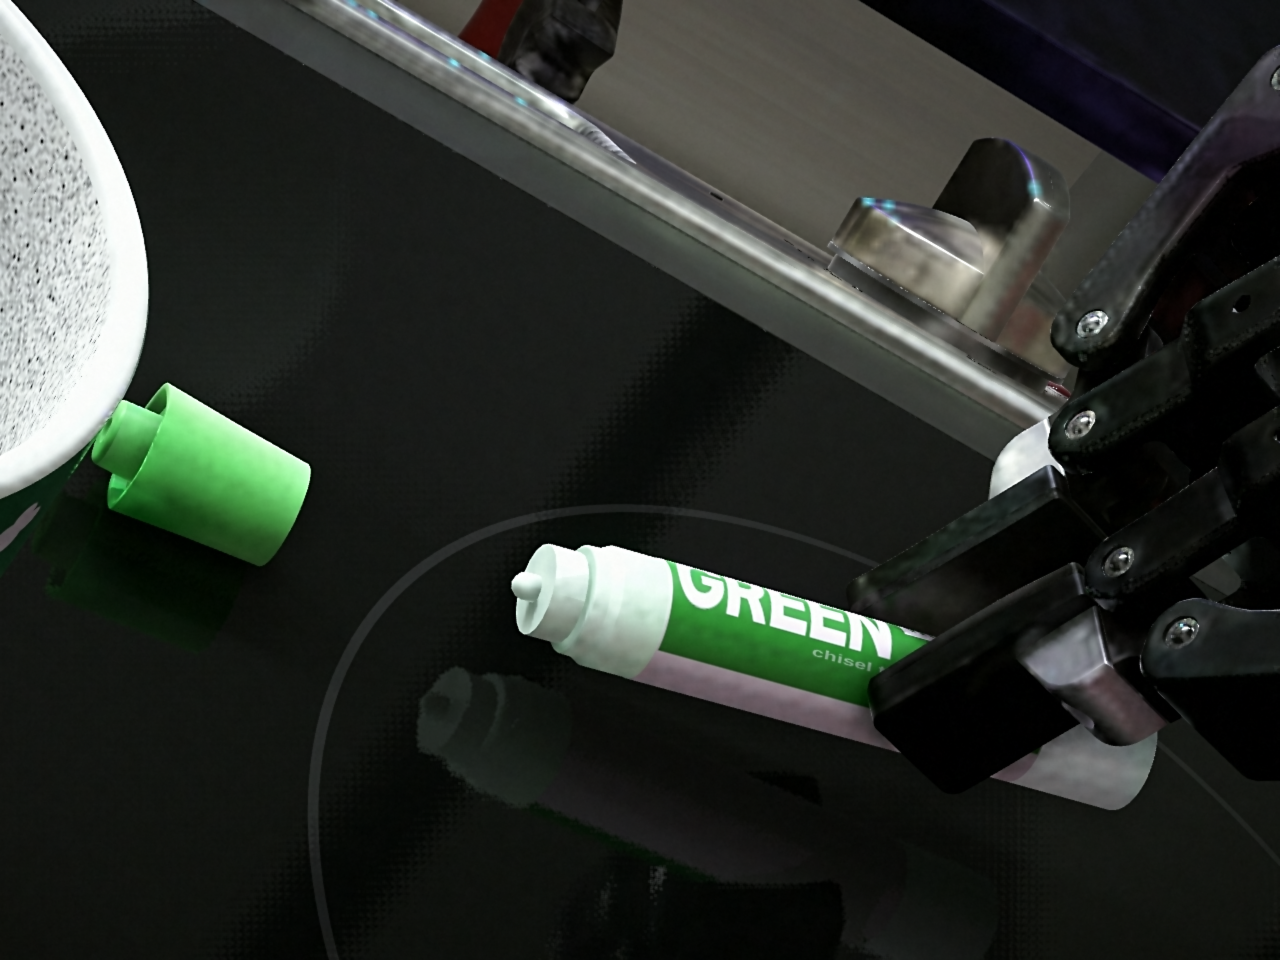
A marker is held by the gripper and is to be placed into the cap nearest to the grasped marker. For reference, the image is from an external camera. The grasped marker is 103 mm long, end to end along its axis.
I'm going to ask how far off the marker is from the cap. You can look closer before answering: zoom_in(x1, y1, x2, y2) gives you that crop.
zoom_in(50, 200, 810, 960)
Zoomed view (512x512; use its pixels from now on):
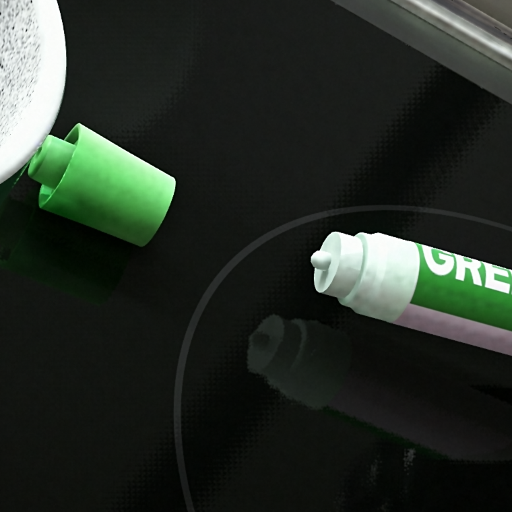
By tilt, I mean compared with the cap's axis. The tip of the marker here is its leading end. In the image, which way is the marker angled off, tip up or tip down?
Tip down
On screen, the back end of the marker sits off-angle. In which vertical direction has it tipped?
Up
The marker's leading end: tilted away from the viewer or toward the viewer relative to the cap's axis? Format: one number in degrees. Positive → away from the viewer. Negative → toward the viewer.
-4.5
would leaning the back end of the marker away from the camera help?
no
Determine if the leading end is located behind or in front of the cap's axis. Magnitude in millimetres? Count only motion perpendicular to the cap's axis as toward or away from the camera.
behind, 1 mm
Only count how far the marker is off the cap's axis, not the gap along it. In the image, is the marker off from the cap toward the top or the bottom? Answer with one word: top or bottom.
top
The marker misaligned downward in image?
No
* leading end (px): [311, 257]
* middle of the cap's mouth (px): [157, 212]
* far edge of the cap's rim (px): [150, 208]
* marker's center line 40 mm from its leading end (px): [478, 303]
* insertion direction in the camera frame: [-0.85, -0.42, -0.30]
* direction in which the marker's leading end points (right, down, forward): [-0.89, -0.26, -0.37]
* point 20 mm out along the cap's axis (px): [241, 252]
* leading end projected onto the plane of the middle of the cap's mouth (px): [167, 188]
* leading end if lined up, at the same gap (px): [301, 281]
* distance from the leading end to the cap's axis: 6 mm
